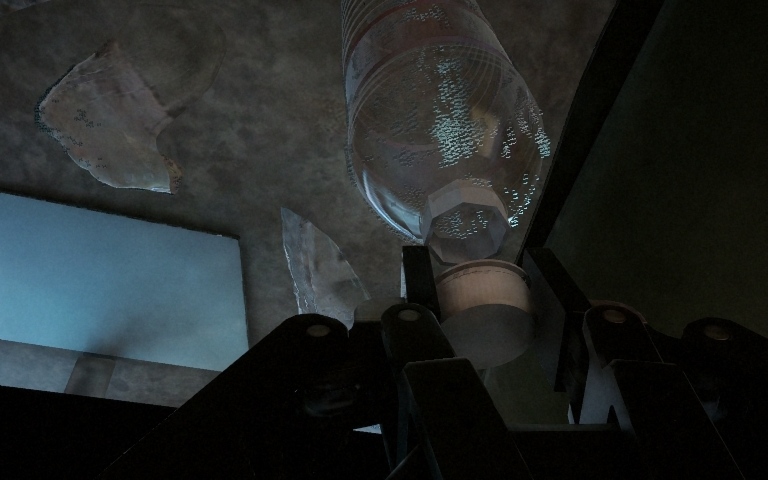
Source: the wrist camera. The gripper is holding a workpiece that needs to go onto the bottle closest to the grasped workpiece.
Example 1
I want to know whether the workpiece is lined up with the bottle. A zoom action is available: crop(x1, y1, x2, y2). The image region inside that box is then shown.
crop(370, 180, 570, 380)
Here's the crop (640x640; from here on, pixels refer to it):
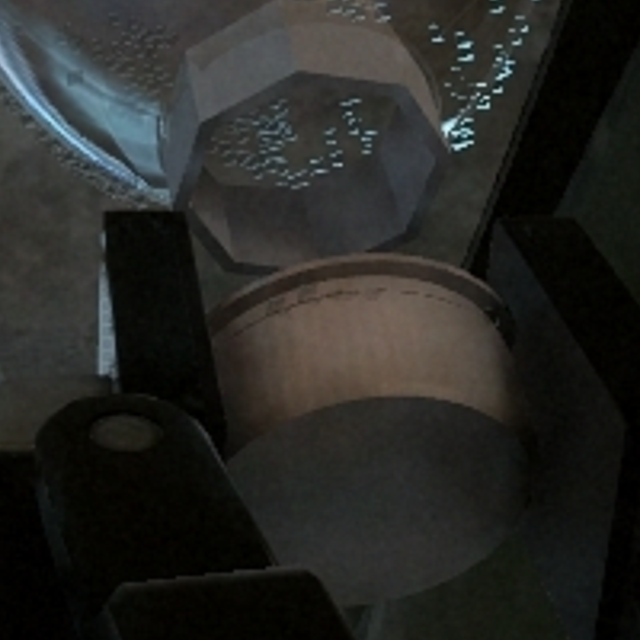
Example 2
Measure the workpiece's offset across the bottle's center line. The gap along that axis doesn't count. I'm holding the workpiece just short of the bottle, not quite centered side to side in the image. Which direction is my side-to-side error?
Leftward.
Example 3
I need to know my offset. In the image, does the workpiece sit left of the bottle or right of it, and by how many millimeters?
Left of it, 1.8 mm
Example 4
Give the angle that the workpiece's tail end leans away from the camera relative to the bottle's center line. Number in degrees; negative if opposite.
3
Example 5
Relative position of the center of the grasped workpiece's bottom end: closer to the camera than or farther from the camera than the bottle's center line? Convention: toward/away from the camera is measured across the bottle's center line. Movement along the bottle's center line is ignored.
farther
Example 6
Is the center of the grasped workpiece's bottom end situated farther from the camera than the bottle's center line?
yes
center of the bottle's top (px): (311, 182)
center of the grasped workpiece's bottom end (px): (340, 378)
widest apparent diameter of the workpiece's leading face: 364 px
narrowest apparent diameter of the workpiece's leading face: 233 px
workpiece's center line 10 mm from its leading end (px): (363, 470)
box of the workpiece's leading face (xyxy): [160, 251, 519, 491]
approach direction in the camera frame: [-0.07, -0.64, 0.77]
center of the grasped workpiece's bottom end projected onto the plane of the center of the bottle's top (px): (306, 247)
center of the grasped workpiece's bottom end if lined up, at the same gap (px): (346, 312)
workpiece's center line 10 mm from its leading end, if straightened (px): (363, 466)
